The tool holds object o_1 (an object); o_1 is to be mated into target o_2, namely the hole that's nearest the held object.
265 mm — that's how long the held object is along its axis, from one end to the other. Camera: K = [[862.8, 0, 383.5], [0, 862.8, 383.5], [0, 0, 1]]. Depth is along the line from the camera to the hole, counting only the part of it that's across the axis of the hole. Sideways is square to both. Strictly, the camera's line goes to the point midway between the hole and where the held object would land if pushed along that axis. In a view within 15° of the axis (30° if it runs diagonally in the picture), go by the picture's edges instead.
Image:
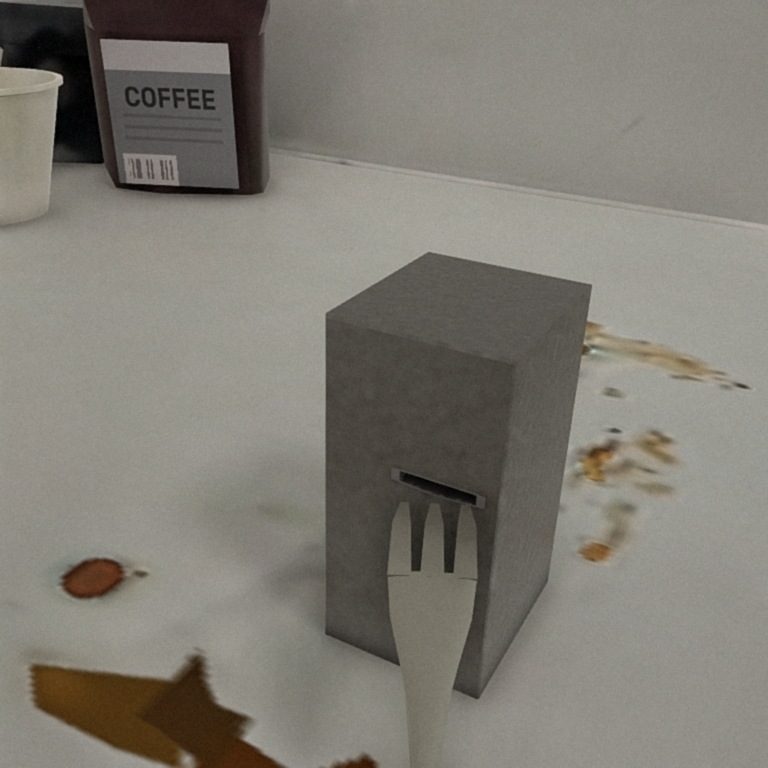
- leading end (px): (434, 505)
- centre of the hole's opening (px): (436, 488)
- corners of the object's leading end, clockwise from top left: (398, 501), (471, 504), (471, 510), (398, 506)
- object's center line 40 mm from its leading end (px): (427, 699)
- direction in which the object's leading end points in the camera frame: [0.07, -0.63, 0.77]
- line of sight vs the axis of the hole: 40°
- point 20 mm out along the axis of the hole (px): (387, 543)
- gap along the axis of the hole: 4.9 mm
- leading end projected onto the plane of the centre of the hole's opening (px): (446, 493)

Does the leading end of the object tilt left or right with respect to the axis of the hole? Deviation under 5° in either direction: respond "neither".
left

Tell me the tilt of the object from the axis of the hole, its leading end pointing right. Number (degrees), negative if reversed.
-27

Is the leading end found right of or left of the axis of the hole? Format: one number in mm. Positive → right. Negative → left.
1.8

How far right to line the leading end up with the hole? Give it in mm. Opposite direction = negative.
-1.8
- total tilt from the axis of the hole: 28°
